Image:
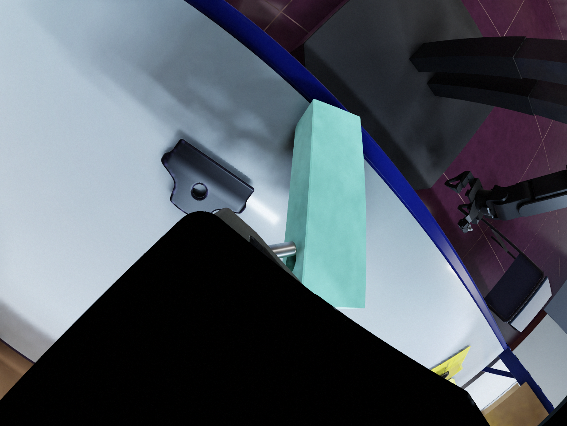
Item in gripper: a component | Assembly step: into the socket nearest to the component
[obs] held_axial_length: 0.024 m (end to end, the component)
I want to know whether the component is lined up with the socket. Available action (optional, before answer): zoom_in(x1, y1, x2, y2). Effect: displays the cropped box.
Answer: zoom_in(240, 210, 350, 320)
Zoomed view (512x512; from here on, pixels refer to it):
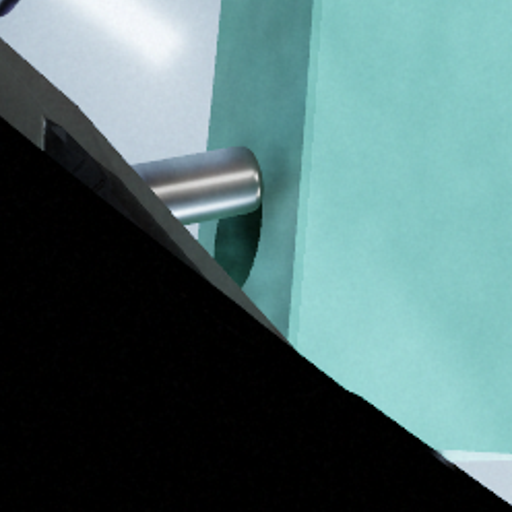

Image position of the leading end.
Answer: x=253, y=177

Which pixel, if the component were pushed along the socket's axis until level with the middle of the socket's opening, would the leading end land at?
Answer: x=269, y=180

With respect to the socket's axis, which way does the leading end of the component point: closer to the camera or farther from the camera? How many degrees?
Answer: 2° farther

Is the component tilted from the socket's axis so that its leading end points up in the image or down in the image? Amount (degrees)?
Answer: 20° up

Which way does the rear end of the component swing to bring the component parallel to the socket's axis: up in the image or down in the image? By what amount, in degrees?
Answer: 20° up

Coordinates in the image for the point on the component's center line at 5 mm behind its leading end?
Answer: x=188, y=189

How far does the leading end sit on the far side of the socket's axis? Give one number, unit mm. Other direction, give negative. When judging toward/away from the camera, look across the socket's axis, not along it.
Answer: -4.9

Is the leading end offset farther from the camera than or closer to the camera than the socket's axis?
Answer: Closer

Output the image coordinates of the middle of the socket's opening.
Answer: x=236, y=234

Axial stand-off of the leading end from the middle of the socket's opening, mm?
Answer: 1.2 mm

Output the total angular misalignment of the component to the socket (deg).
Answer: 20
